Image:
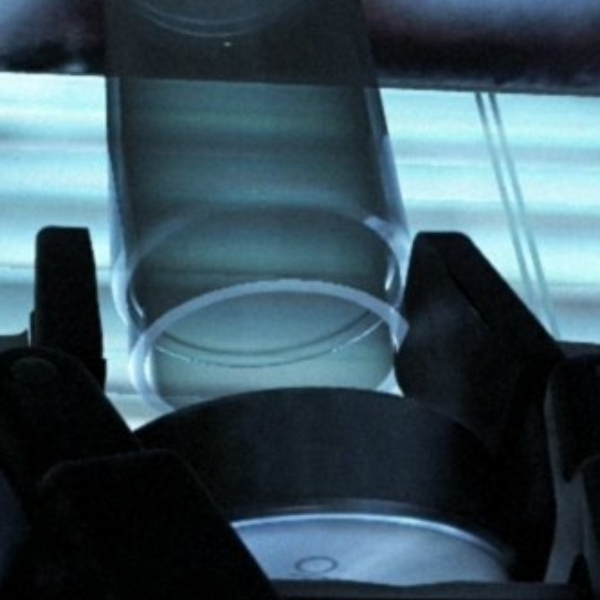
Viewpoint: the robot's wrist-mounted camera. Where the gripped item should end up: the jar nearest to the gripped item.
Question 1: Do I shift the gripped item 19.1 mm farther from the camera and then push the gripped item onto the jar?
Yes. It's already straight, so go ahead.

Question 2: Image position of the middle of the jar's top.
[269, 364]

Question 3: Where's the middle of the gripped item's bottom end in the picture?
[284, 489]

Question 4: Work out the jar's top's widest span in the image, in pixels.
286

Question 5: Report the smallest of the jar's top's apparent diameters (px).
153

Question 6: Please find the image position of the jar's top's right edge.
[415, 349]

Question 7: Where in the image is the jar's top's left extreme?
[129, 378]

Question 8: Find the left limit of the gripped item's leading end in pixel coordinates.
[87, 506]

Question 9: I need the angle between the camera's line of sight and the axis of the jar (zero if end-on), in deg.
57

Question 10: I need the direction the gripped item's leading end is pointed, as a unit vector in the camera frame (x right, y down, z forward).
[0.01, -0.82, 0.58]

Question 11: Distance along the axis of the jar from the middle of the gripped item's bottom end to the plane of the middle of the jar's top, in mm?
29.0 mm

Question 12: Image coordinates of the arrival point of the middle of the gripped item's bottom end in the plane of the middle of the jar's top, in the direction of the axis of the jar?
[261, 281]

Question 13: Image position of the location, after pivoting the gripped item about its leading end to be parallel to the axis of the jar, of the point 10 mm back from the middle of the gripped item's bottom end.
[294, 573]
